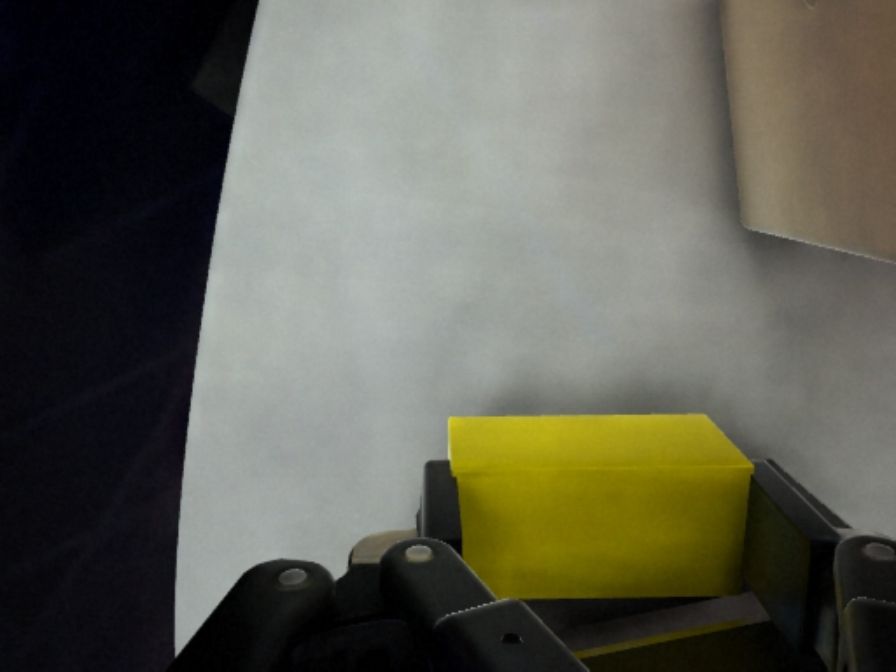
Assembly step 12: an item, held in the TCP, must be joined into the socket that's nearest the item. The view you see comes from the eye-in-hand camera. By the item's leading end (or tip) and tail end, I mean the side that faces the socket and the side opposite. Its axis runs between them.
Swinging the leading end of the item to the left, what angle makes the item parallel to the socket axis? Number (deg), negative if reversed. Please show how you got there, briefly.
Leading end at (583, 561)
20 mm back along its center line: (587, 478)
If it were straight, that would be at (568, 478)
The difference has a component of 18.6 px to the right
At about 4.67 px/mm, that's 18.6 / 4.67 = 4.0 mm
Its tail end leans asin(4.0 / 20) = 12° that way, so its leading end points to the left
Answer: -12
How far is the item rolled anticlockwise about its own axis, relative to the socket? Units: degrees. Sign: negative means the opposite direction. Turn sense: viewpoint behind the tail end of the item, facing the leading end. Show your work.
Across its leading end, its midline runs from (449, 563) to (716, 559)
Matched to the socket, that would run from (449, 564) to (716, 557)
So it's rolled about 1° clockwise
Answer: -1
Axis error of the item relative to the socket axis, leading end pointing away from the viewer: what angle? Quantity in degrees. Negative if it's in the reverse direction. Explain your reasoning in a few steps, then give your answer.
Leading end at (583, 561)
20 mm back along its center line: (587, 478)
If it were straight, that would be at (568, 478)
The difference has a component of 0.4 px toward the viewer
At about 1.98 px/mm, that's 0.4 / 1.98 = 0.2 mm
Its tail end leans asin(0.2 / 20) = 1° that way, so its leading end points away from the viewer
Answer: 1
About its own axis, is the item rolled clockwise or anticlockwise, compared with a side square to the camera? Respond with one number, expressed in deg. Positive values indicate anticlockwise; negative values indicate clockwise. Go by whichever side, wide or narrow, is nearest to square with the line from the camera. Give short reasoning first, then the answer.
Across its leading end, its midline runs from (449, 563) to (716, 559)
Square to the camera, that would run from (452, 548) to (724, 574)
So it's rolled about 12° anticlockwise
Answer: 12
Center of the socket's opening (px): (654, 586)
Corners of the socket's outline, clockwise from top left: (504, 575), (764, 522), (836, 598), (522, 662)
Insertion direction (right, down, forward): [0.20, 0.95, 0.22]
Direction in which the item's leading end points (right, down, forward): [0.00, 0.97, 0.26]
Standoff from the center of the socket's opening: 7.3 mm
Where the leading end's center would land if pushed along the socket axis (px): (589, 590)
